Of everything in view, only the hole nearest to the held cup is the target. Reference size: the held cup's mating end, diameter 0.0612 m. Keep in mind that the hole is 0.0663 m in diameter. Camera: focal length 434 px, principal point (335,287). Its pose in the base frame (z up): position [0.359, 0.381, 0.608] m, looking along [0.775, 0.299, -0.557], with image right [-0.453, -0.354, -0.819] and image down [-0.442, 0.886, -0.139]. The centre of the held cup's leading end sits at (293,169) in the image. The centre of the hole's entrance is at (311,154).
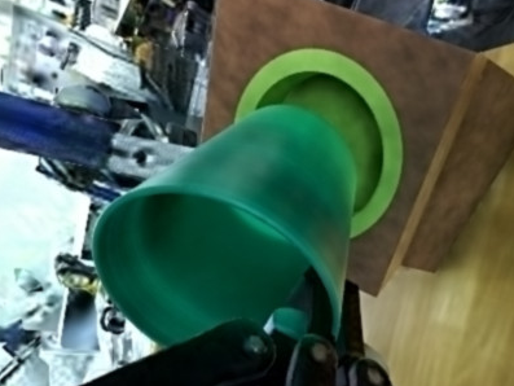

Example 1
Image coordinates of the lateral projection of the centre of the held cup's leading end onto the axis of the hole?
(300,158)
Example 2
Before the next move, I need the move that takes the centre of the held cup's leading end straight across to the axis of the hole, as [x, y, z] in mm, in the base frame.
[-2.5, -5.6, -0.4]
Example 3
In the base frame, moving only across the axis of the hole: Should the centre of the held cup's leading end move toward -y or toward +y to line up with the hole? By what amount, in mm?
6 mm -y
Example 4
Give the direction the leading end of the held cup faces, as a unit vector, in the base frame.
[0.75, -0.45, -0.48]
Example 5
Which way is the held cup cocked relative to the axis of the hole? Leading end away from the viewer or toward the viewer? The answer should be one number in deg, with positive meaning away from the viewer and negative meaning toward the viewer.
3
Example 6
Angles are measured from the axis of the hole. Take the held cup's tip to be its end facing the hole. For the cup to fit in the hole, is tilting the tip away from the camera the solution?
No
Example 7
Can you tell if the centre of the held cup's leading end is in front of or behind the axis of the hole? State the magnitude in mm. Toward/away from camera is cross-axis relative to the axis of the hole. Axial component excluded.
5 mm behind
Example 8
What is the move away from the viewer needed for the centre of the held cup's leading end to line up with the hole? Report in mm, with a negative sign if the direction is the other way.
-5
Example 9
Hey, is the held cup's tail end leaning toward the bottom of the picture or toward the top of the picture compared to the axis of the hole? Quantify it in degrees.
20° down
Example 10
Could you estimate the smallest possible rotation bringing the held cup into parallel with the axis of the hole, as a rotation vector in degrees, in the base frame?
[13, 14, 7]
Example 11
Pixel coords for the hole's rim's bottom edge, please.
(334,225)
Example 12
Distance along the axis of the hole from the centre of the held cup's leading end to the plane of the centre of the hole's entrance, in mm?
11 mm
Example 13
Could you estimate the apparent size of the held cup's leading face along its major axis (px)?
133
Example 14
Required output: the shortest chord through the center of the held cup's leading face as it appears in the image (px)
110
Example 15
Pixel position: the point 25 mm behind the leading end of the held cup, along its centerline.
(275,199)
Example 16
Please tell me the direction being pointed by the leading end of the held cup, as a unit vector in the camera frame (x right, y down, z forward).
[0.21, -0.67, 0.72]
